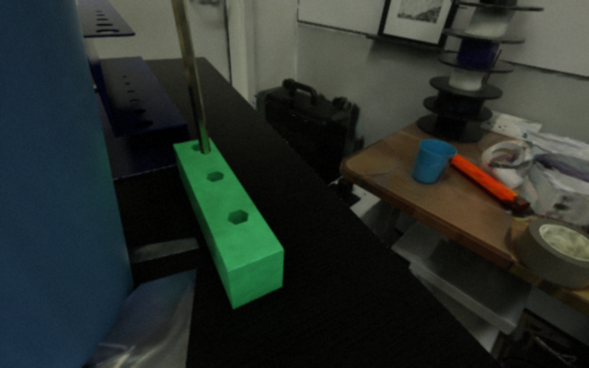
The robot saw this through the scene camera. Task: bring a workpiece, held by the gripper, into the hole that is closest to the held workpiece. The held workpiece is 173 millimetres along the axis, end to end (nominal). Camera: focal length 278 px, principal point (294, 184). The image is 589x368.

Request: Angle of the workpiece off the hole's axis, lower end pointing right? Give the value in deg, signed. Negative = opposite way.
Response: -2

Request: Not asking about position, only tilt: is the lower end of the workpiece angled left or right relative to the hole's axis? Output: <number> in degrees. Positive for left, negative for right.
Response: 2

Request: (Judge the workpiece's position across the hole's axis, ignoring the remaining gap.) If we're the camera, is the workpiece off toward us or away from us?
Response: toward us

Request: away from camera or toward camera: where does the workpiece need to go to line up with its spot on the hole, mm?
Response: away from camera, 2.2 mm

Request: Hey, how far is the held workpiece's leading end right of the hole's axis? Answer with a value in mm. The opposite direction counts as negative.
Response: -2.6

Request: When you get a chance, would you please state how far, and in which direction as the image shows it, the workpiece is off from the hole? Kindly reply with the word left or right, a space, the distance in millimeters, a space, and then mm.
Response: left 2.6 mm
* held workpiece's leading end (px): (205, 153)
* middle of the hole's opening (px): (215, 176)
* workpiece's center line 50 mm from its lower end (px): (190, 30)
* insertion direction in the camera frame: [-0.05, 0.80, 0.60]
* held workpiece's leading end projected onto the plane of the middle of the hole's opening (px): (210, 179)
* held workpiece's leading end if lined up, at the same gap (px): (211, 150)
